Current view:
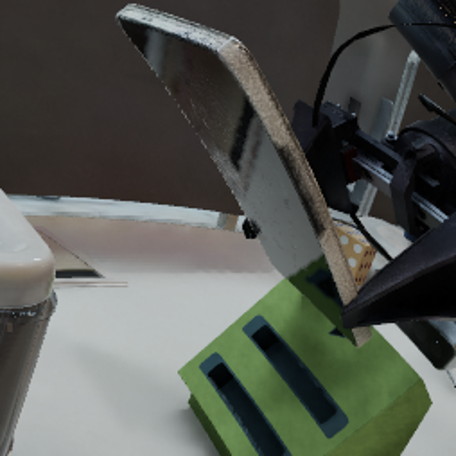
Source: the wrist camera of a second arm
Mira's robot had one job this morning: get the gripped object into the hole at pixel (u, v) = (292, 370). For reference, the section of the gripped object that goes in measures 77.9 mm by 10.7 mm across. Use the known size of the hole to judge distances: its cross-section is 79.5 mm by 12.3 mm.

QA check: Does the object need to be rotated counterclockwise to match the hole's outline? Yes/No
No
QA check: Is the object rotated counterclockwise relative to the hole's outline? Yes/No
Yes
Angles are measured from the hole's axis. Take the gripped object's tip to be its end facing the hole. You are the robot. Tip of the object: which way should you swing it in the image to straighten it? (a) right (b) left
a
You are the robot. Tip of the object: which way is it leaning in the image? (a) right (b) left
b
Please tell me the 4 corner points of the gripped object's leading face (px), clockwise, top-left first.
(274, 269), (287, 259), (371, 338), (356, 350)
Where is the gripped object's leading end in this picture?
(321, 301)
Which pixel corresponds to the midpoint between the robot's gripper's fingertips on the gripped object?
(294, 269)
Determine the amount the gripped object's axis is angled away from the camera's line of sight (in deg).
41.8°
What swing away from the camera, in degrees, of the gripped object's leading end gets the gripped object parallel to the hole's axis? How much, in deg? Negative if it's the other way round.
-5.6
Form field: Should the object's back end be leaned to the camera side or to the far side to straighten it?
The back end should be leaned 5.6° to the far side.
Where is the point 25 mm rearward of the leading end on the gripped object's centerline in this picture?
(307, 267)
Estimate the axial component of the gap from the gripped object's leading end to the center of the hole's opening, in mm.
21.8 mm
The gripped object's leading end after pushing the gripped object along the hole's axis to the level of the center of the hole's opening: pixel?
(337, 328)
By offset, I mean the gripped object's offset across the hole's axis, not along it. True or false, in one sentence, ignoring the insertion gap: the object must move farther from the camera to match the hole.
False, it must not move farther from the camera.
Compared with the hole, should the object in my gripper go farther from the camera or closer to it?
It should go closer to the camera.
